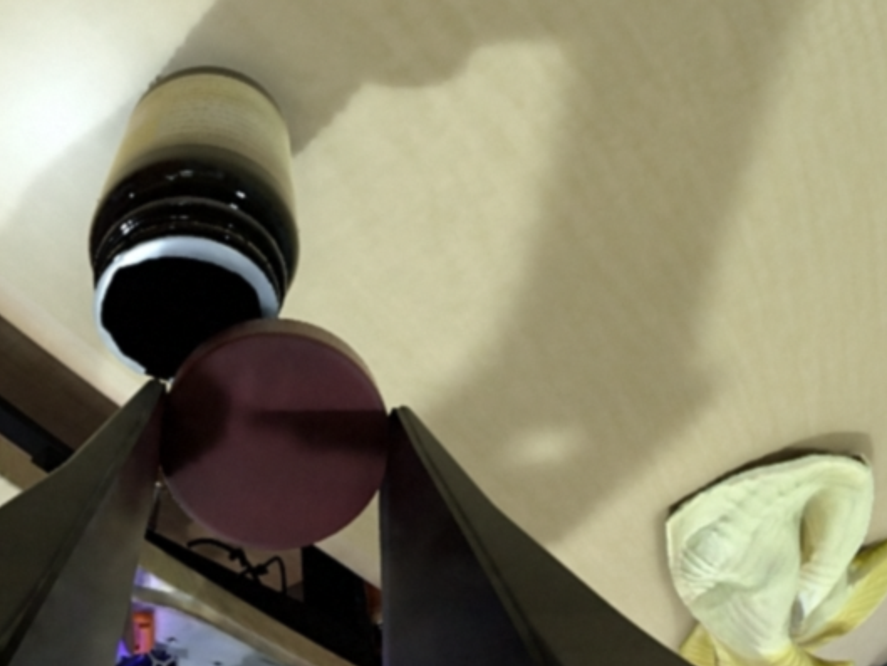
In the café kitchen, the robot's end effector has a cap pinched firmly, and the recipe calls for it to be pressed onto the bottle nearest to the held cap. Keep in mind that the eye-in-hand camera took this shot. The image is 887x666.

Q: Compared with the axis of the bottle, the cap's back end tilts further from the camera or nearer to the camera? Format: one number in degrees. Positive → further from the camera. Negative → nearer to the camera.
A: -27.0
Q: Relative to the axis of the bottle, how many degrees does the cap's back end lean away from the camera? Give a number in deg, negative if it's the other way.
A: -27.0
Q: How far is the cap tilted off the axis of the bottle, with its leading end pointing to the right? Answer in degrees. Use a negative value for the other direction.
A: 2.5
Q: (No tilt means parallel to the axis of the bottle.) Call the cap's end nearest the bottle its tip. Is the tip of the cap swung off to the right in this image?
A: Yes.
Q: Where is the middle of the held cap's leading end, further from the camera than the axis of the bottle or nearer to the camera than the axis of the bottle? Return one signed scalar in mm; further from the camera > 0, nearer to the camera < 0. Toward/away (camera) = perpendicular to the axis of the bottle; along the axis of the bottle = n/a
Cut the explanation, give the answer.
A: 10
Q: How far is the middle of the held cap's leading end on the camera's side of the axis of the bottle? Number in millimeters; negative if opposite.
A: -10
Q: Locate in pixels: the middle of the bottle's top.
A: x=184, y=318
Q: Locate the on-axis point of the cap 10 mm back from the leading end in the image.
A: x=274, y=446
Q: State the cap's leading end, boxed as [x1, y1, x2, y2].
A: [164, 317, 383, 525]
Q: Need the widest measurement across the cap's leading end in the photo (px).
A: 220
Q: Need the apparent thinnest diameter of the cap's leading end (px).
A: 206
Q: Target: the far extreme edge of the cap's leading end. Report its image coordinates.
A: x=265, y=525
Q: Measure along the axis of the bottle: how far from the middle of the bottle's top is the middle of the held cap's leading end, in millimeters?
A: 18 mm
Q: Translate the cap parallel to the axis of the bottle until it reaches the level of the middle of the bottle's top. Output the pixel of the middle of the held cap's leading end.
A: x=272, y=362
